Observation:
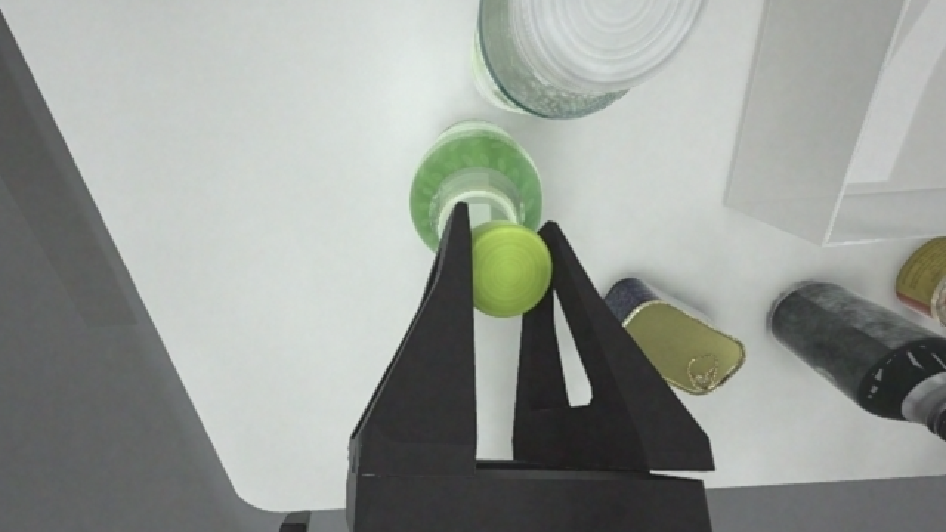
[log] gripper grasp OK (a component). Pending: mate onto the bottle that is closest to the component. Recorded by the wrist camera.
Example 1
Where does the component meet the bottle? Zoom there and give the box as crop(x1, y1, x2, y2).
crop(410, 180, 580, 350)
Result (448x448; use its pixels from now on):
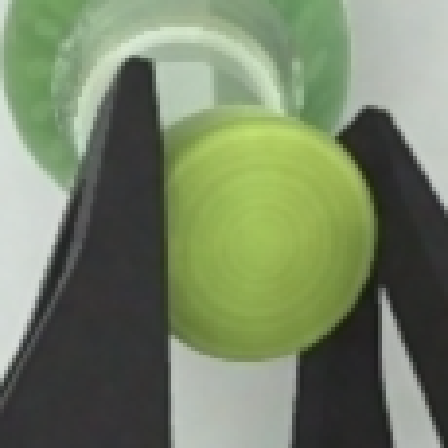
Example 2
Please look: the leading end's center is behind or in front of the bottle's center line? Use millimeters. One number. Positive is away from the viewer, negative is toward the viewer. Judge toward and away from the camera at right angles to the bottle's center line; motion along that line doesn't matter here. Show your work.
Leading end at [232, 224], bottle at [180, 155]
Gap along the axis ≈ 10.2 mm
Pushed straight on, it lands at [226, 193]
Its miss has a component of 44.0 px away from the viewer
Scale that way ≈ 6.92 px/mm
Offset = 44.0 / 6.92 = 6.4 mm
So: +6.4
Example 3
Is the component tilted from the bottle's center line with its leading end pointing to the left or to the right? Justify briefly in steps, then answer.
Leading end at [232, 224]
10 mm back along its center line: [256, 241]
If it were straight, that would be at [239, 259]
The difference has a component of 19.3 px to the right
At about 8.57 px/mm, that's 19.3 / 8.57 = 2.3 mm
Its back end leans asin(2.3 / 10) = 13° that way, so its leading end points to the left
So: left
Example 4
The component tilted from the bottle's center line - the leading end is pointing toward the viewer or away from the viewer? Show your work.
Leading end at [232, 224]
10 mm back along its center line: [256, 241]
If it were straight, that would be at [239, 259]
The difference has a component of 13.3 px toward the viewer
At about 7.68 px/mm, that's 13.3 / 7.68 = 1.7 mm
Its back end leans asin(1.7 / 10) = 10° that way, so its leading end points away from the viewer
So: away
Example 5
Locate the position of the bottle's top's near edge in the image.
[166, 61]
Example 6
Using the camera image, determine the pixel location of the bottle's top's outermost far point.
[194, 242]
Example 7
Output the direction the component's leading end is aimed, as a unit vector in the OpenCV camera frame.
[-0.21, -0.21, 0.95]
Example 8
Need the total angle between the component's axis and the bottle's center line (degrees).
16°
